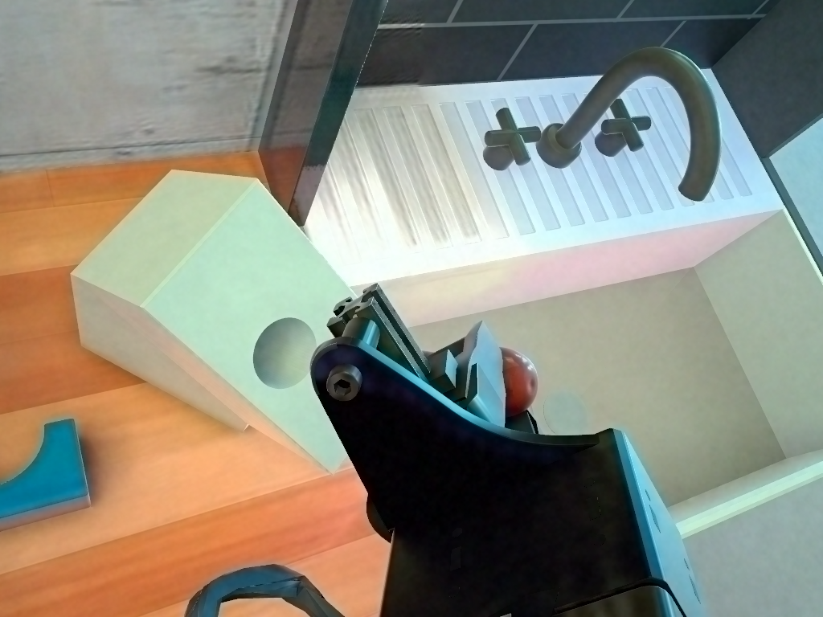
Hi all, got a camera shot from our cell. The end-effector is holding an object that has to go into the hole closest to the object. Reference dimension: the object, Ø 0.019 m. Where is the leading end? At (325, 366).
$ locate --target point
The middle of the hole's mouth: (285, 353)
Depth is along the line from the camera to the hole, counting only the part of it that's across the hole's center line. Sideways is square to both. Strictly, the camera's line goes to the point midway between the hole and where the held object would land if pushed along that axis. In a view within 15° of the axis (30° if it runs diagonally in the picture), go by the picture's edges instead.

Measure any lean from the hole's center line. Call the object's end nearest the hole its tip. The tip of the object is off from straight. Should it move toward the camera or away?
away
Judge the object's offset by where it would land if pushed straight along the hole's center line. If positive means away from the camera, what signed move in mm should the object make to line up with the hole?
-6.4 mm
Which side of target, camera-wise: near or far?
Far.
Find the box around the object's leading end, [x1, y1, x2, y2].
[307, 340, 343, 392]
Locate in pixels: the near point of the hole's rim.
(256, 341)
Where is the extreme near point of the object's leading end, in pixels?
(308, 358)
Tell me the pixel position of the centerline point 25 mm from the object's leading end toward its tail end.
(387, 372)
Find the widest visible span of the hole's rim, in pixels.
74
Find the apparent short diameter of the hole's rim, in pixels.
61
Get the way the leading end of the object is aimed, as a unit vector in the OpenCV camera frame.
[-0.79, -0.02, 0.61]
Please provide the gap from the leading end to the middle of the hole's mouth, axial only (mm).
13.7
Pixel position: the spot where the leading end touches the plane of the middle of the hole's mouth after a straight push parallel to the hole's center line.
(302, 356)
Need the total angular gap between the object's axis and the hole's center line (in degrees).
14
